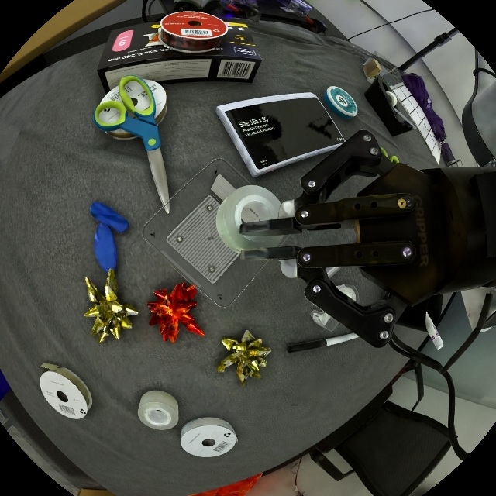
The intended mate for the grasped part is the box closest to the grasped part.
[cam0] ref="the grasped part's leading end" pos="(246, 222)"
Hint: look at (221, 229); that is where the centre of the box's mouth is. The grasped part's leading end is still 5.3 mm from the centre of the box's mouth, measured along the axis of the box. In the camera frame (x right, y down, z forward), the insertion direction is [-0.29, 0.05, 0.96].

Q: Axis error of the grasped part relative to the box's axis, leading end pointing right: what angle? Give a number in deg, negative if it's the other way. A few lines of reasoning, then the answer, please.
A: Leading end at (246, 222)
10 mm back along its center line: (251, 220)
If it were straight, that would be at (250, 220)
The difference has a component of 1.7 px right
At about 1.21 px/mm, that's 1.7 / 1.21 = 1.4 mm
Its back end leans asin(1.4 / 10) = 8° that way, so its leading end points left
So: -8

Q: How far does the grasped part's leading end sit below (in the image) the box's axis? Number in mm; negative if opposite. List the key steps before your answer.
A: Leading end at (246, 222), box at (221, 229)
Gap along the axis ≈ 5.3 mm
Pushed straight in, it lands at (244, 223)
Its miss has a component of 6.5 px up in the image
Scale that way ≈ 1.17 px/mm
Offset = 6.5 / 1.17 = 5.6 mm
So: -5.6

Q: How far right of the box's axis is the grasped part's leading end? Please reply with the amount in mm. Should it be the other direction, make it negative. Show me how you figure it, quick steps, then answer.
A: Leading end at (246, 222), box at (221, 229)
Gap along the axis ≈ 5.3 mm
Pushed straight in, it lands at (244, 223)
Its miss has a component of 23.7 px right
Scale that way ≈ 1.16 px/mm
Offset = 23.7 / 1.16 = 20.4 mm
So: 20.4
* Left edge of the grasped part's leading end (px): (215, 220)
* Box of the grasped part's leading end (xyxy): [215, 192, 273, 254]
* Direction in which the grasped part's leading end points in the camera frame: [-0.42, 0.08, 0.90]
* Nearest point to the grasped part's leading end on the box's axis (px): (222, 228)
